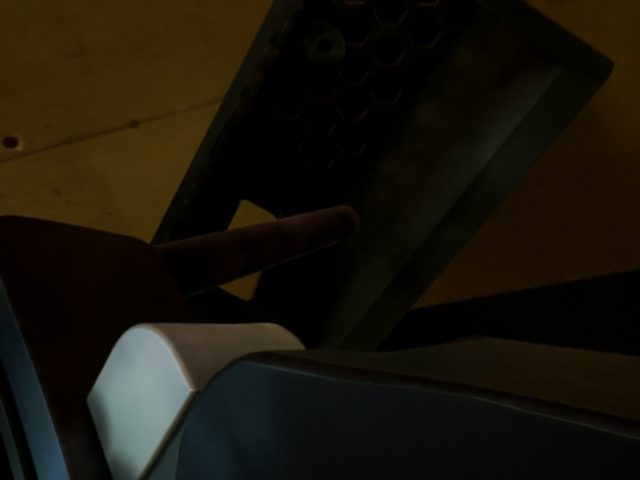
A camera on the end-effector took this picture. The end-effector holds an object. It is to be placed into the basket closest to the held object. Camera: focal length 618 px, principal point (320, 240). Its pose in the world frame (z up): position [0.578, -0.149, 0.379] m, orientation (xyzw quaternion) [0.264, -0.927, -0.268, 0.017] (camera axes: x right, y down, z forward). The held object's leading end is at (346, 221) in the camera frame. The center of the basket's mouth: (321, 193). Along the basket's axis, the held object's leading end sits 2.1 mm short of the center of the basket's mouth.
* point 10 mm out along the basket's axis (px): (317, 210)
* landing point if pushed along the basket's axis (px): (347, 218)
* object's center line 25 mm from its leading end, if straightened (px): (339, 271)
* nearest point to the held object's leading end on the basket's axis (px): (320, 197)
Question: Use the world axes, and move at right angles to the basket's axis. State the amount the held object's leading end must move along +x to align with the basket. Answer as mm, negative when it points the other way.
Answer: 9.9
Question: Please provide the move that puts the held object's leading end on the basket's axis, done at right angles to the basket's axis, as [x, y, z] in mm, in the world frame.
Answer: [9.9, -2.6, 0.0]
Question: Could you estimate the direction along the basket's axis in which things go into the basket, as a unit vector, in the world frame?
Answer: [0.00, 0.00, -1.00]
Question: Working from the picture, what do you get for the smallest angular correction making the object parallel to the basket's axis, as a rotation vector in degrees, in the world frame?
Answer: [-10, -25, 0]
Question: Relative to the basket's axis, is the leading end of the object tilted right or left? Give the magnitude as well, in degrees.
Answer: 20 degrees right
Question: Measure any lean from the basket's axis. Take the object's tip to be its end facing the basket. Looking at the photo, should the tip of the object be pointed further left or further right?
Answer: It should be pointed further left.
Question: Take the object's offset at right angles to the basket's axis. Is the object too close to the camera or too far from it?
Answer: Too far
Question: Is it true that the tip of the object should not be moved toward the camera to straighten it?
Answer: No
